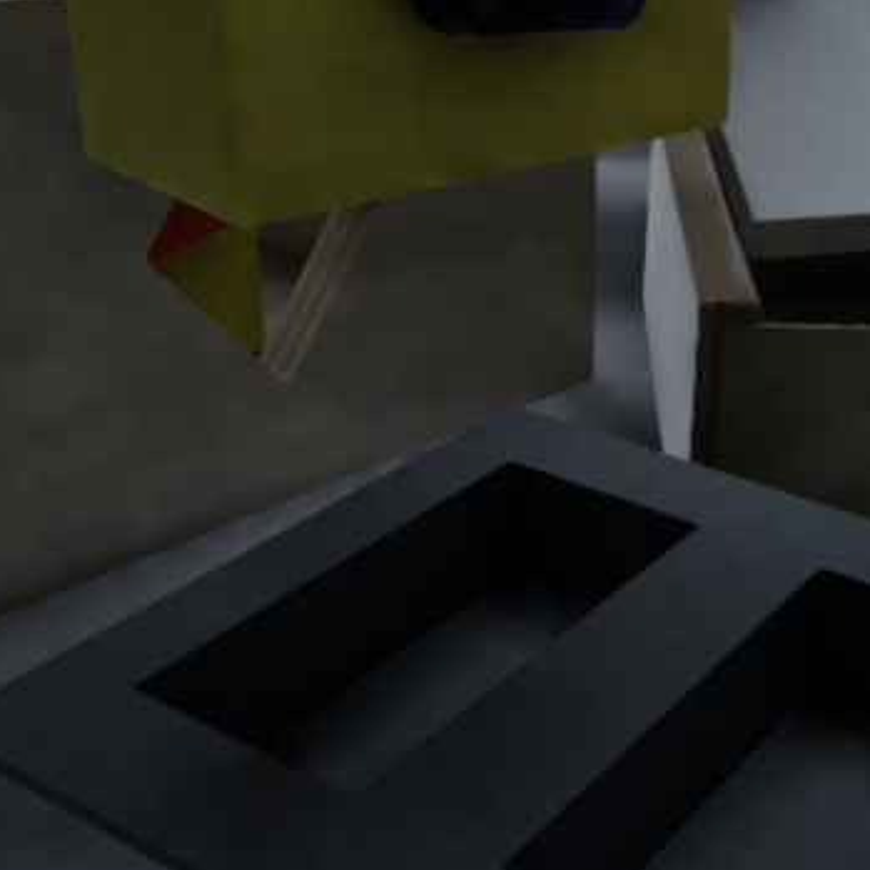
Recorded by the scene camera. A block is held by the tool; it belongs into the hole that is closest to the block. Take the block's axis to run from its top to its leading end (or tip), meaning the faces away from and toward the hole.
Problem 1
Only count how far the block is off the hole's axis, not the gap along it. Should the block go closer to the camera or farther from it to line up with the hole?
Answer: Closer
